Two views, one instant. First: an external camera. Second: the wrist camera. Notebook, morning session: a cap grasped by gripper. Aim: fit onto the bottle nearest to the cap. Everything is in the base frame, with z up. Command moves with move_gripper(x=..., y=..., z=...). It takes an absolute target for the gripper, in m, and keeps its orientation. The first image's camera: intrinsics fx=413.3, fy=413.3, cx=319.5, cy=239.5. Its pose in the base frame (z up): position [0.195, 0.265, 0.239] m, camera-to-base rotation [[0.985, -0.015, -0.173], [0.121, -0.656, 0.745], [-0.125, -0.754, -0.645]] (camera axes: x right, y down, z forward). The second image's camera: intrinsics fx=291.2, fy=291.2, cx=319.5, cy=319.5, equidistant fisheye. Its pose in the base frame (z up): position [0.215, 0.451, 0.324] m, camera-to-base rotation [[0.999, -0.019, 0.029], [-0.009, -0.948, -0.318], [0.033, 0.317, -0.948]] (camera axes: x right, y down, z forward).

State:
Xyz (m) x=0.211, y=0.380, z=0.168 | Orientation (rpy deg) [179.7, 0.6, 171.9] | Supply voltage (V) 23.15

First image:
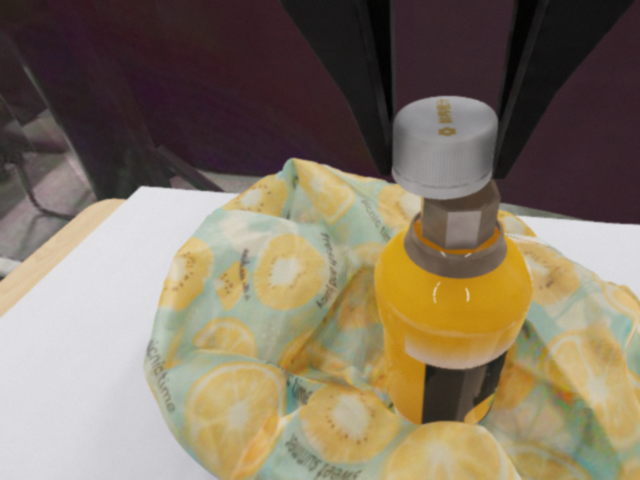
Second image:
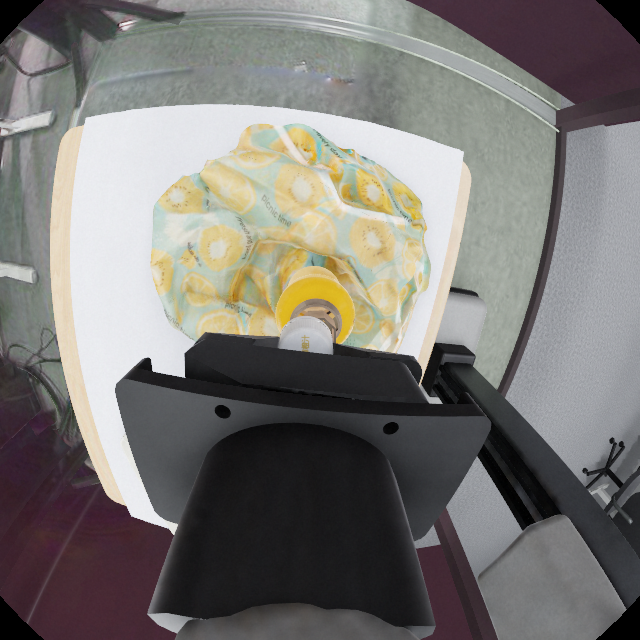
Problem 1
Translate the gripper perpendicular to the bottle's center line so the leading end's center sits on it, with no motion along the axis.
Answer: move_gripper(x=0.218, y=0.379, z=0.168)
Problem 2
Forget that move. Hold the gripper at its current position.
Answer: move_gripper(x=0.211, y=0.380, z=0.168)
